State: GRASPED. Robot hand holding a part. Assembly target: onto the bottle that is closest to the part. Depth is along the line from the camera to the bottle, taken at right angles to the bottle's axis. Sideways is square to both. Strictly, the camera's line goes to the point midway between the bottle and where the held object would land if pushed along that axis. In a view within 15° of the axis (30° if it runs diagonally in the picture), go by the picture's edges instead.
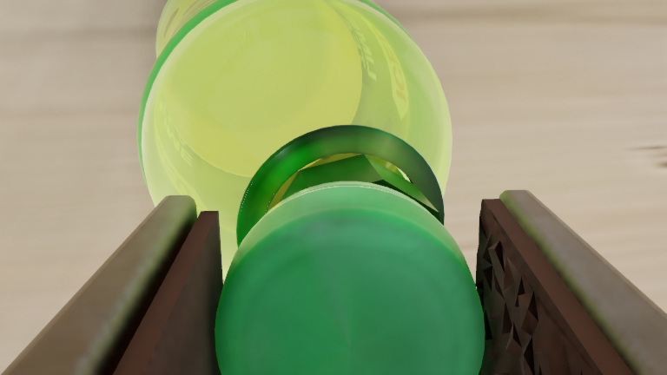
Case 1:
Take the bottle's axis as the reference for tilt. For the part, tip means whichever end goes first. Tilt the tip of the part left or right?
Left
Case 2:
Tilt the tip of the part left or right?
Left
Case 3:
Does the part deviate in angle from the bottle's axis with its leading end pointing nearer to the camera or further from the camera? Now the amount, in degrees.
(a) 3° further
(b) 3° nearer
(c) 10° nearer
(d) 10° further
d
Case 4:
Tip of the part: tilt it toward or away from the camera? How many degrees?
Toward, 10°
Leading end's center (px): [348, 293]
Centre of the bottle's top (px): [364, 265]
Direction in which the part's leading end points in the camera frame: [0.01, -0.24, 0.97]
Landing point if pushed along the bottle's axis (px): [336, 268]
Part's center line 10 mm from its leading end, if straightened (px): [366, 333]
